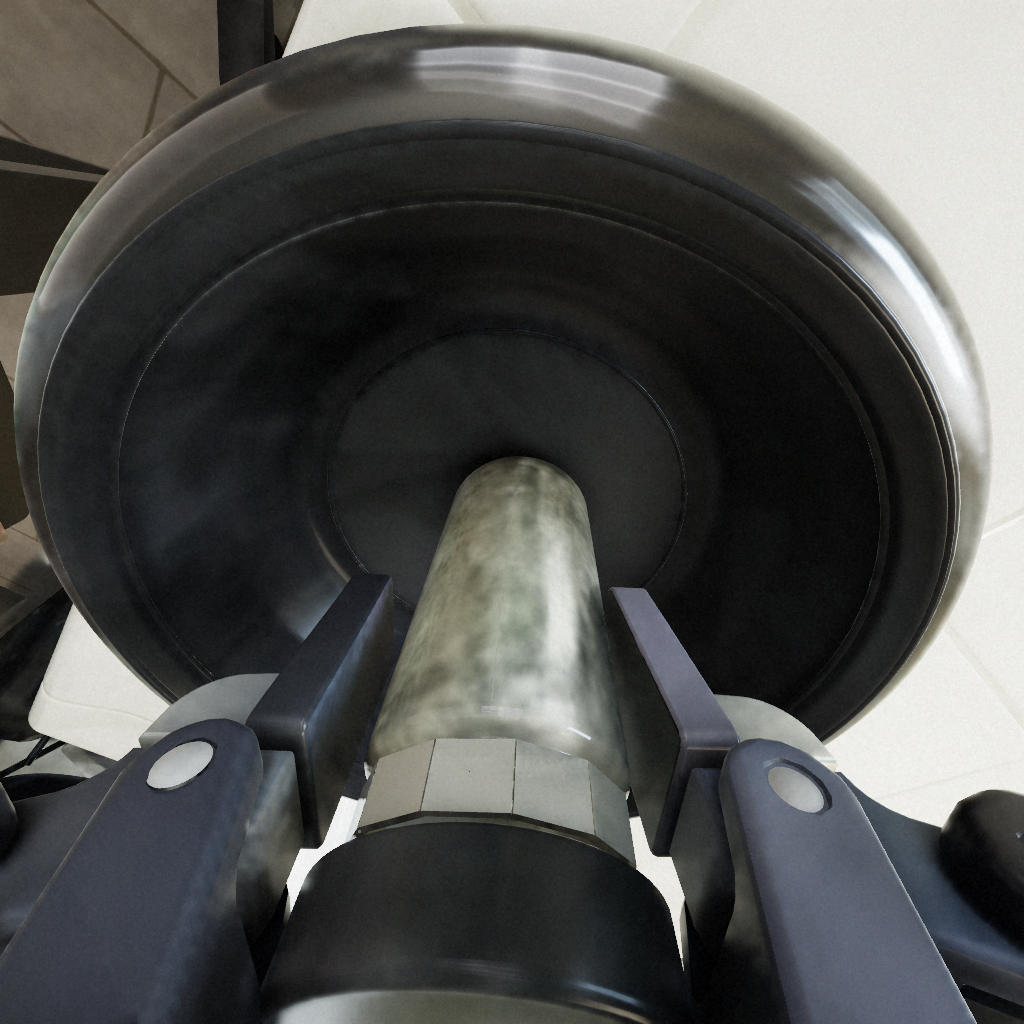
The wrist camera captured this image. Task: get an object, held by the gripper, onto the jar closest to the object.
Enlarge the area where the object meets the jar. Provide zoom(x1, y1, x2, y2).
zoom(180, 444, 760, 1024)
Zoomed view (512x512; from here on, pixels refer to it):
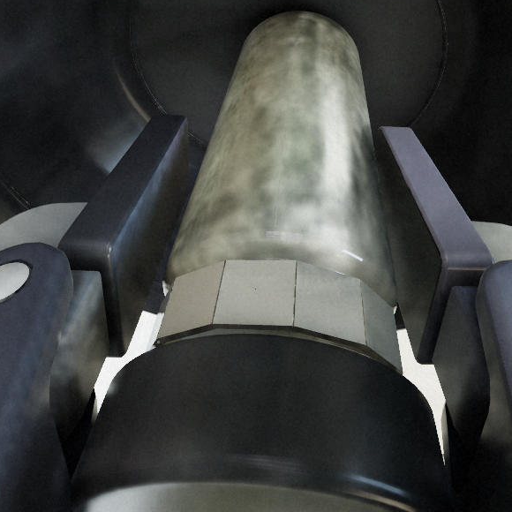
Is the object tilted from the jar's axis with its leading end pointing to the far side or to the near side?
Far side
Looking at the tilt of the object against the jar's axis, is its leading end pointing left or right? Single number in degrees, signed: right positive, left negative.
0
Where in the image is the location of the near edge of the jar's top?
(276, 324)
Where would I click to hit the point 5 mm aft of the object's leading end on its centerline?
(264, 472)
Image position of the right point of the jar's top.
(401, 393)
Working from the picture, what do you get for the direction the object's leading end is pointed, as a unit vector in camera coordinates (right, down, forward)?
[0.05, -0.45, 0.89]
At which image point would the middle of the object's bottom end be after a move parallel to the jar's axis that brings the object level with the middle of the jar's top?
(272, 380)
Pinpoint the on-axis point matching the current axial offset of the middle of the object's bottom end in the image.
(268, 419)
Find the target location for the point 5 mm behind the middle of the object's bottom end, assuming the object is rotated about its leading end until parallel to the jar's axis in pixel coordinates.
(264, 473)
